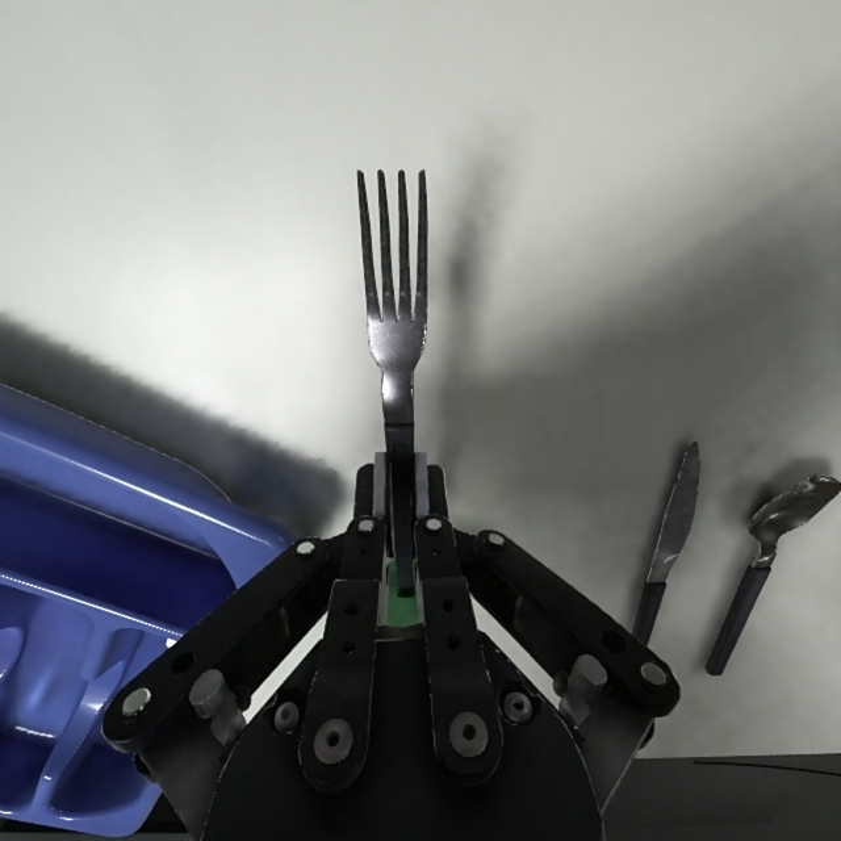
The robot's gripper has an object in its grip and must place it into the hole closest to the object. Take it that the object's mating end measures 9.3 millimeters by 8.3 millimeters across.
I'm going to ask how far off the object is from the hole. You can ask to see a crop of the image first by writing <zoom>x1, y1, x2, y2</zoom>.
<zoom>330, 500, 470, 640</zoom>
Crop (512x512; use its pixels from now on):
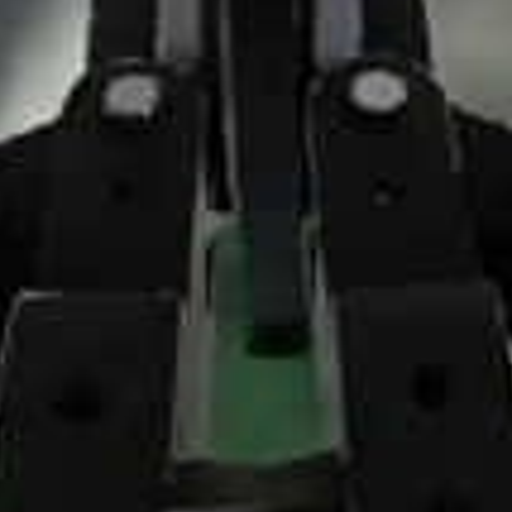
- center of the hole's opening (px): (275, 333)
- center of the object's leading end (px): (275, 306)
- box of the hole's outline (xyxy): [241, 309, 309, 358]
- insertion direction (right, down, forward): [0.02, 0.91, 0.41]
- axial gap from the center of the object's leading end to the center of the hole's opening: 1.9 mm
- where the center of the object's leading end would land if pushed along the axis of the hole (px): (275, 315)
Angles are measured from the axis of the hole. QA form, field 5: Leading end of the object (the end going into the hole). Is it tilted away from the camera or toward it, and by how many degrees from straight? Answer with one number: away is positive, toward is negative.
12°
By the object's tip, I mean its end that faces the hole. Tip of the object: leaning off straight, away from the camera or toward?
Away
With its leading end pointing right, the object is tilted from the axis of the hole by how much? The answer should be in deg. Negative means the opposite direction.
0
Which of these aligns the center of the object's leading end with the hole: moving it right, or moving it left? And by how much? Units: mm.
left, 0.2 mm
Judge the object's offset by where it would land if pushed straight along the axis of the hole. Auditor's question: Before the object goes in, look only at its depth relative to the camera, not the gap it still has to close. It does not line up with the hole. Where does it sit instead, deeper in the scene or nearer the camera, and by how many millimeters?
Deeper in the scene, 3.4 mm
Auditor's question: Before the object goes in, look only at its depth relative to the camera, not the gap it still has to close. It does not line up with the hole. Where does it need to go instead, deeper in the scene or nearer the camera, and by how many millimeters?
Nearer the camera, 3.4 mm
